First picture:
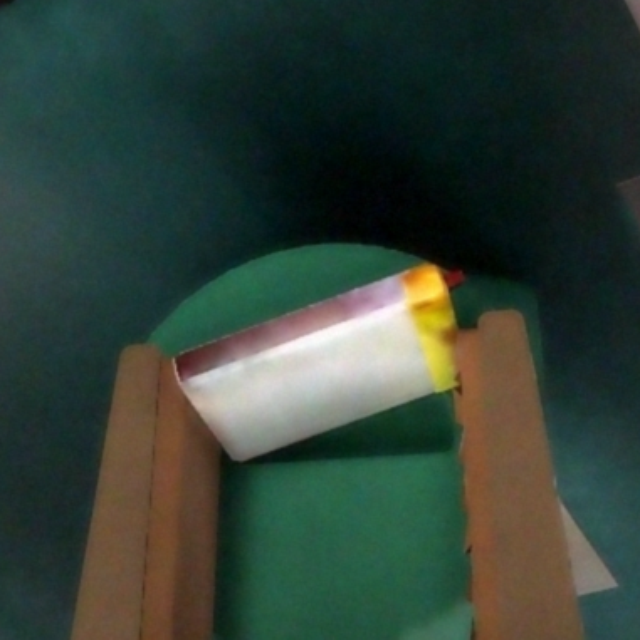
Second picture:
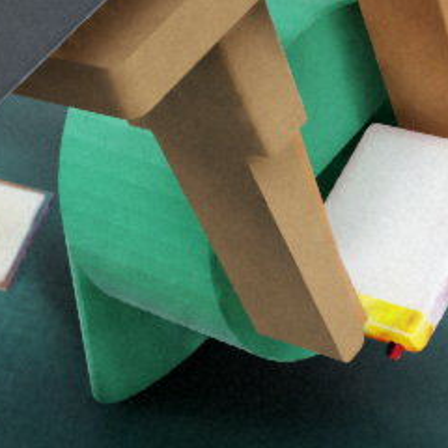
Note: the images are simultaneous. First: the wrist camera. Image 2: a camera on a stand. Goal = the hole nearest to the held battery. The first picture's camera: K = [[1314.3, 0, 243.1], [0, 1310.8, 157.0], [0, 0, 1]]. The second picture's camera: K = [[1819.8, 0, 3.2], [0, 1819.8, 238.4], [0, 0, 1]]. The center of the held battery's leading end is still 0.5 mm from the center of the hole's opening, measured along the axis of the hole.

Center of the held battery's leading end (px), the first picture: (348, 411)
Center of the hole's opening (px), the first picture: (313, 428)
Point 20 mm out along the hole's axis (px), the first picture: (271, 339)
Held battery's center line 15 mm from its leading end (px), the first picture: (318, 344)
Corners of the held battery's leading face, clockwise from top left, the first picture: (227, 436), (460, 352), (474, 384), (236, 469)
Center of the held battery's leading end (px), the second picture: (323, 213)
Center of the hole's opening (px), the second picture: (336, 183)
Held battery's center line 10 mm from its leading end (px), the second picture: (389, 233)
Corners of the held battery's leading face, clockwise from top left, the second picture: (367, 118), (379, 135), (278, 310), (266, 294)
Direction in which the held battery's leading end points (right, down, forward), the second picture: [-0.70, -0.26, 0.67]
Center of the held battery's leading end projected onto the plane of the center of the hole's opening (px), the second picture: (320, 212)
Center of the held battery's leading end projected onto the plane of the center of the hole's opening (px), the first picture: (349, 413)
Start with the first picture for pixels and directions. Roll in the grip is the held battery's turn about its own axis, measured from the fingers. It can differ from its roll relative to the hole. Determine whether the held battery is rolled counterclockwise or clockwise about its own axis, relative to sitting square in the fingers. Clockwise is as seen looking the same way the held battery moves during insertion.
Counterclockwise
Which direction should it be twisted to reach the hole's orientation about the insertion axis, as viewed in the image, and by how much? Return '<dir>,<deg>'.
clockwise,16.5
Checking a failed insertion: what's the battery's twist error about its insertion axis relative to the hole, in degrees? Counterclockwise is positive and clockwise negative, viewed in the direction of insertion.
16.5°
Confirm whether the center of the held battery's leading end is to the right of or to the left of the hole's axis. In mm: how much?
4.3 mm right
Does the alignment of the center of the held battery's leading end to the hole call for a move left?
Yes
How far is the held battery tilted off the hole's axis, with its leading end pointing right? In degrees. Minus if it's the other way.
0.9
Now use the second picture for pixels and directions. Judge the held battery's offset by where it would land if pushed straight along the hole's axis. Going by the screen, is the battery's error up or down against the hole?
The error is down on the screen.
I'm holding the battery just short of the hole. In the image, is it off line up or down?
down
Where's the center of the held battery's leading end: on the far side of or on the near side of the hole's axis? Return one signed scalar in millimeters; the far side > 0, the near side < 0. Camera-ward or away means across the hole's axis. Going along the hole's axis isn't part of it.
-1.3
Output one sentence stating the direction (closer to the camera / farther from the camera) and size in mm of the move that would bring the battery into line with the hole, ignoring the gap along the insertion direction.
Move it 1.3 mm farther from the camera.
